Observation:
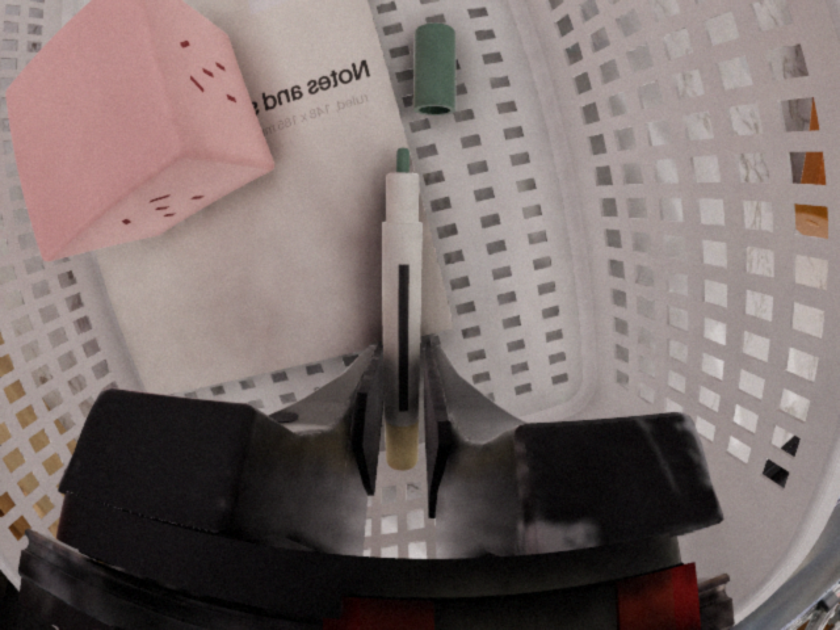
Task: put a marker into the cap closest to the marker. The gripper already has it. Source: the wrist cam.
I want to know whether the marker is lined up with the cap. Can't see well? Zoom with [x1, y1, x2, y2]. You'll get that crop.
[340, 80, 530, 270]
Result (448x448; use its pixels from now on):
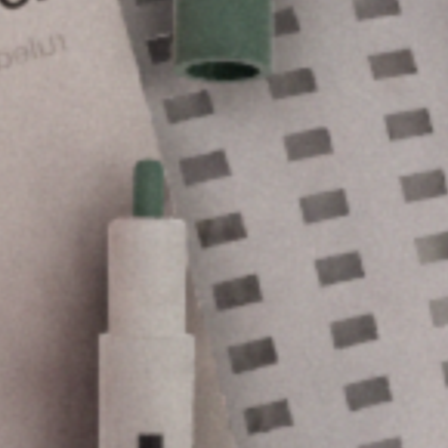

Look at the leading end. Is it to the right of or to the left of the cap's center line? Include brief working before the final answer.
Leading end at [148, 158], cap at [222, 71]
Gap along the axis ≈ 14.2 mm
Pushed straight in, it lands at [150, 53]
Its miss has a component of 72.6 px to the left
Scale that way ≈ 7.56 px/mm
Offset = 72.6 / 7.56 = 9.6 mm
Answer: left

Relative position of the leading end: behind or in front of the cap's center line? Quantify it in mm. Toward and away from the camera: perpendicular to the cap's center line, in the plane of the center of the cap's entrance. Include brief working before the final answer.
Leading end at [148, 158], cap at [222, 71]
Gap along the axis ≈ 14.2 mm
Pushed straight in, it lands at [150, 53]
Its miss has a component of 17.0 px toward the viewer
Scale that way ≈ 1.97 px/mm
Offset = 17.0 / 1.97 = 8.6 mm
Answer: in front, 8.6 mm
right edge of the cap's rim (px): [260, 72]
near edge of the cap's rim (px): [224, 61]
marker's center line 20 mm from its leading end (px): [146, 311]
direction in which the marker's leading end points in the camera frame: [0.02, -0.95, -0.31]
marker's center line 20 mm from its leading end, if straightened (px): [147, 311]
